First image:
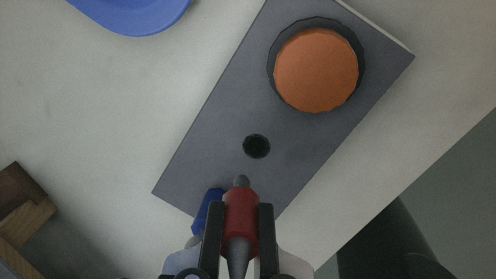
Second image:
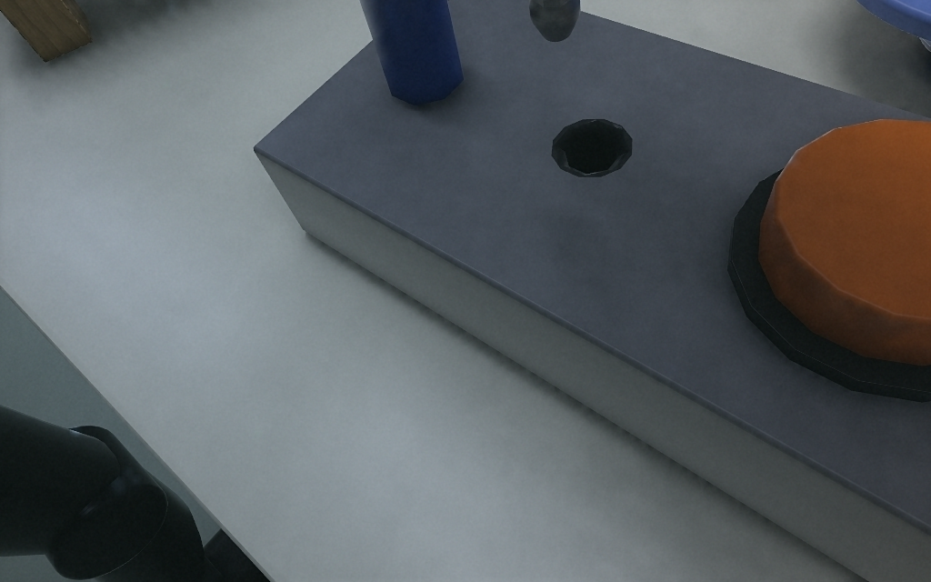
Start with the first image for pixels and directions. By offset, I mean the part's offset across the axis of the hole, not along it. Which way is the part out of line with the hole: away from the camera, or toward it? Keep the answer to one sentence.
It is out of line away from the camera.
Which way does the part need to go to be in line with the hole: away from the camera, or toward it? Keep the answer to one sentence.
It needs to go toward the camera.
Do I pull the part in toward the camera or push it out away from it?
Pull it in toward the camera, 6 mm.
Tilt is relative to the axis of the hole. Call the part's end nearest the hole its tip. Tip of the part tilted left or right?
Left
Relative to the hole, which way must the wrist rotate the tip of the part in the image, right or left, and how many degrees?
Right, 7 degrees
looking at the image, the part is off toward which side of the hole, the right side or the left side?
the left side
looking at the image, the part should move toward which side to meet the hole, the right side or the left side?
the right side
